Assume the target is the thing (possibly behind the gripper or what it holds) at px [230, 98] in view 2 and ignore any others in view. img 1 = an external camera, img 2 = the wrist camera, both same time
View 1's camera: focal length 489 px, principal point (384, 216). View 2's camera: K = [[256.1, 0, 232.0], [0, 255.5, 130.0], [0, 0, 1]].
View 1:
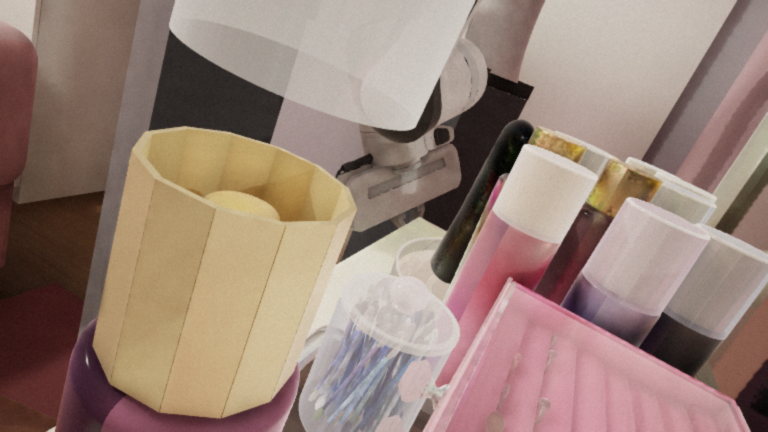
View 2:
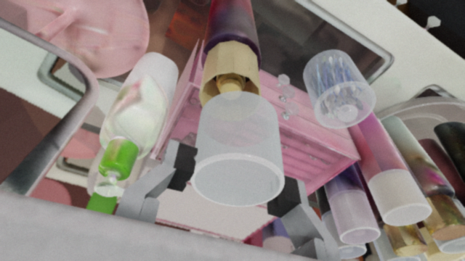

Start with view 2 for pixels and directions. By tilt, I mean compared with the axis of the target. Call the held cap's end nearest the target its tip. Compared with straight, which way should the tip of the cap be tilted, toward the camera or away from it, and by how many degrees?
Away from the camera, 3°
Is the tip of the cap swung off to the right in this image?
Yes.
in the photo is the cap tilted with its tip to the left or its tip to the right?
right
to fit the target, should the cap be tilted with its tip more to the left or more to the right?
left
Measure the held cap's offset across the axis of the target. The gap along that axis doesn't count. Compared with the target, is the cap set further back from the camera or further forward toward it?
Further back
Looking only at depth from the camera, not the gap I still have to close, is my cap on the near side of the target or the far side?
It's on the far side.
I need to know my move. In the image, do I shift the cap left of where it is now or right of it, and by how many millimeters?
Left of it, 5 mm
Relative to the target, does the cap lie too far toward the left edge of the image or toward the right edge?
It lies too far toward the right edge.
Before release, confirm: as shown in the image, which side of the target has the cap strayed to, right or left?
Right
